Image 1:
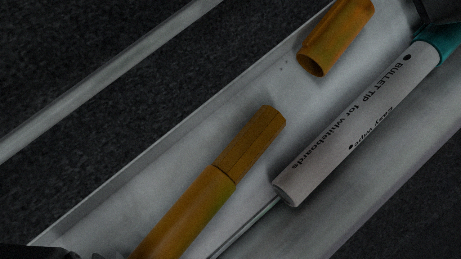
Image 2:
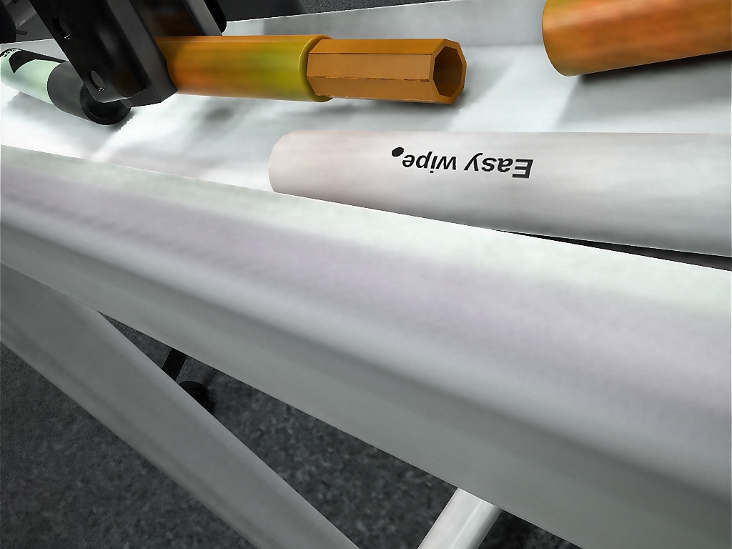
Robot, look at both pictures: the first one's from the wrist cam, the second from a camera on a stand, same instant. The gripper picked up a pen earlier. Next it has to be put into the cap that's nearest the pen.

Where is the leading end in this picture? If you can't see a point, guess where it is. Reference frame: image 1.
[274, 115]
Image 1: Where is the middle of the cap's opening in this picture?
[309, 65]
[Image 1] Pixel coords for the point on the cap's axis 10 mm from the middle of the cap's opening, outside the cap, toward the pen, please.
[295, 82]
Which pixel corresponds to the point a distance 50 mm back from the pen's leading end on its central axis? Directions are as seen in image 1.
[201, 201]
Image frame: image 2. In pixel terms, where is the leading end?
[448, 71]
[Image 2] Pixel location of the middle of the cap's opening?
[563, 33]
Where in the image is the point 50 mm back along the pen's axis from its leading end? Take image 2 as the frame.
[284, 68]
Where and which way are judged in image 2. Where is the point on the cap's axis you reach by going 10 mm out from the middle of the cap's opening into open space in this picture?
[519, 41]
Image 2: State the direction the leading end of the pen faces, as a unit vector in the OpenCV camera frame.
[0.75, 0.17, -0.64]
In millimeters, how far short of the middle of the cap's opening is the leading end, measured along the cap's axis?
27.1 mm
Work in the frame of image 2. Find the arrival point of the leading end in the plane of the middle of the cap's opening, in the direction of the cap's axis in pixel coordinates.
[561, 52]
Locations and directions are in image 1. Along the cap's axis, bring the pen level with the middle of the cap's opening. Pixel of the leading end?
[311, 70]
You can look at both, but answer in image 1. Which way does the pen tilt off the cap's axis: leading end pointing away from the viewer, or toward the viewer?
away
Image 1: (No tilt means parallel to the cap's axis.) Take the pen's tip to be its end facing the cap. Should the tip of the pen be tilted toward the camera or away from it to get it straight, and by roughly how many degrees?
Toward the camera, 8.8°
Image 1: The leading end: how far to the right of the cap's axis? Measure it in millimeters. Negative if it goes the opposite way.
2.1
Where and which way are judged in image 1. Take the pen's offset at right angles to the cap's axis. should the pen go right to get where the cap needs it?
no
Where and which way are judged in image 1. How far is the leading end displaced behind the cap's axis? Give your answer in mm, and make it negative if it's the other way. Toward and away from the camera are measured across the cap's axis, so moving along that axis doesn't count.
3.3
